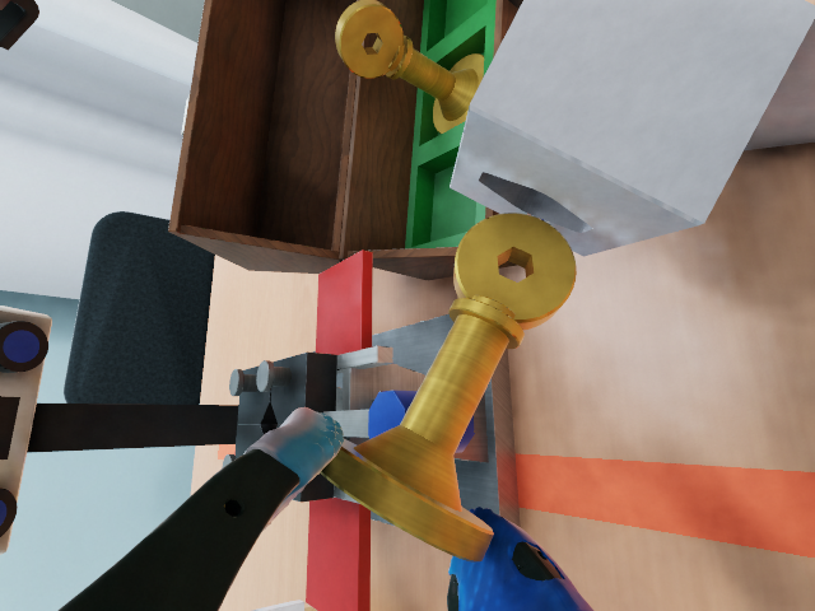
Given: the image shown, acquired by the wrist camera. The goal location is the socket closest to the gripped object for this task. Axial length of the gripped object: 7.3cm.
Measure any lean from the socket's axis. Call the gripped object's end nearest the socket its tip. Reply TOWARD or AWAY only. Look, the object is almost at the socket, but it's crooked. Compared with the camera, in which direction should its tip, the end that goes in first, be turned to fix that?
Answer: TOWARD
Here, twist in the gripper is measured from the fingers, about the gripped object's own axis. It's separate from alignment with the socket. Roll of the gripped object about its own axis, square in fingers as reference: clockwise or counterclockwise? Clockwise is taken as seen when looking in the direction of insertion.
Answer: Counterclockwise
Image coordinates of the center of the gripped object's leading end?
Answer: (535, 225)
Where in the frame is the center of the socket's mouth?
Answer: (533, 203)
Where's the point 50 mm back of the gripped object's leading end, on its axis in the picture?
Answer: (443, 405)
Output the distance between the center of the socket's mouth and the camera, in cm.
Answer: 11.7 cm
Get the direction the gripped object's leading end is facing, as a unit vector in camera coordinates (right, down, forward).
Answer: [0.48, -0.84, 0.26]
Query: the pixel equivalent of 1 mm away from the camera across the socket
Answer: 1.2
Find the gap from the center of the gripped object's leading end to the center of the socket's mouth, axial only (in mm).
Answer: 4 mm
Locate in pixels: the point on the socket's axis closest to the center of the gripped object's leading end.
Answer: (525, 219)
